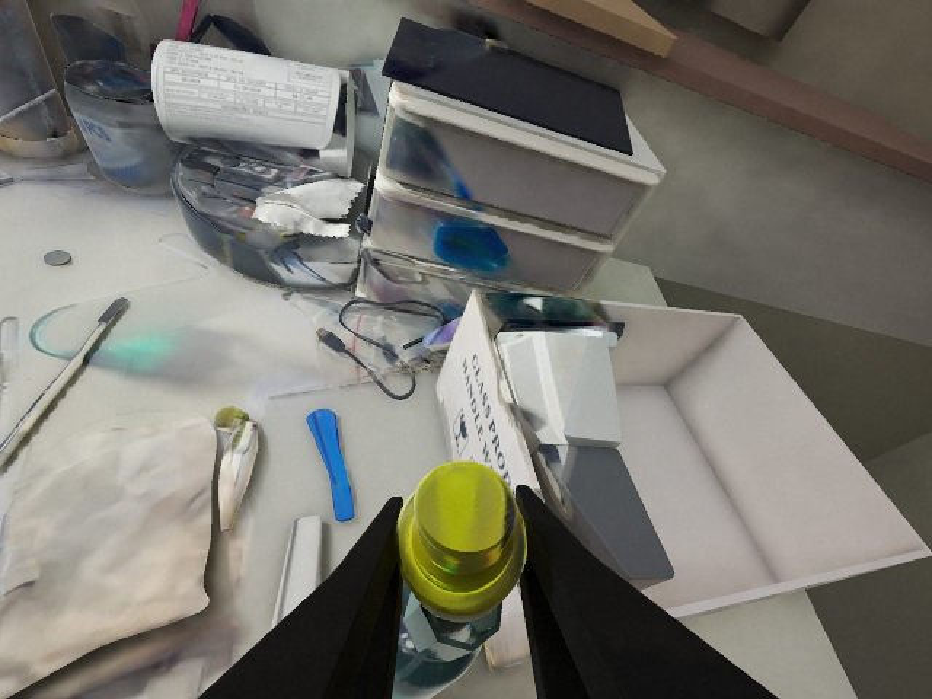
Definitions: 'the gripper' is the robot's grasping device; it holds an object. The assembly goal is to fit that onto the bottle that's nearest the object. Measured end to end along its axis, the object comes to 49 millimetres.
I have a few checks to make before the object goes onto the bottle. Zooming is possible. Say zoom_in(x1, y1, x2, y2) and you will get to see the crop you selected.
zoom_in(330, 339, 690, 699)
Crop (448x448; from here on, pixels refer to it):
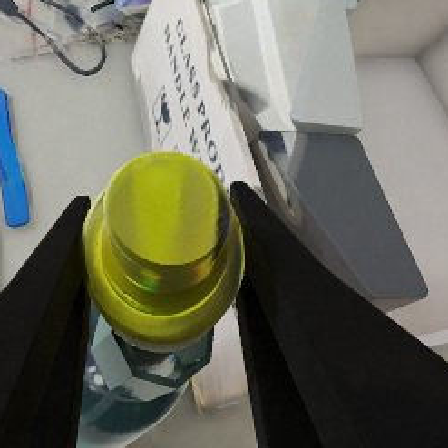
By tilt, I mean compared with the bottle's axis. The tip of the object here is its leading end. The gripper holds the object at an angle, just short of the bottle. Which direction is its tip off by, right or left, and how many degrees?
Right, 15 degrees
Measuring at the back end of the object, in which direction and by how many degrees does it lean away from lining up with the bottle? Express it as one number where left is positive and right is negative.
+15°
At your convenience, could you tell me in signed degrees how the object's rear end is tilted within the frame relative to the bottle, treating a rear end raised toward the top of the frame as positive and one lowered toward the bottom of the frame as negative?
-7°
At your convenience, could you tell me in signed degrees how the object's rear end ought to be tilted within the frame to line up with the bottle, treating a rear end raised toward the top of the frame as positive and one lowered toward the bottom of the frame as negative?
+7°
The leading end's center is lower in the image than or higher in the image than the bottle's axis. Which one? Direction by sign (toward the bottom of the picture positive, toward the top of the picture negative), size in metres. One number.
-0.0073
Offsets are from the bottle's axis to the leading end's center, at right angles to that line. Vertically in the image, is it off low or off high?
High
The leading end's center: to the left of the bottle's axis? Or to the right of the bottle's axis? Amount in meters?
0.0047 m left
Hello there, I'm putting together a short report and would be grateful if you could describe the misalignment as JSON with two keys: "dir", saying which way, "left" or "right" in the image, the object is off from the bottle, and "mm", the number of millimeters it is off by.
{"dir": "left", "mm": 4.7}
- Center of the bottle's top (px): [166, 322]
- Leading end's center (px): [159, 269]
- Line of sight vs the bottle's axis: 20°
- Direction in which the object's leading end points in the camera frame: [-0.03, 0.56, 0.83]
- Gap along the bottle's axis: 0.0108 m
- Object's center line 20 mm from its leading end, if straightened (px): [191, 238]
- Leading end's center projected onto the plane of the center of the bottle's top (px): [146, 283]
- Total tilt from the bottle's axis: 17°
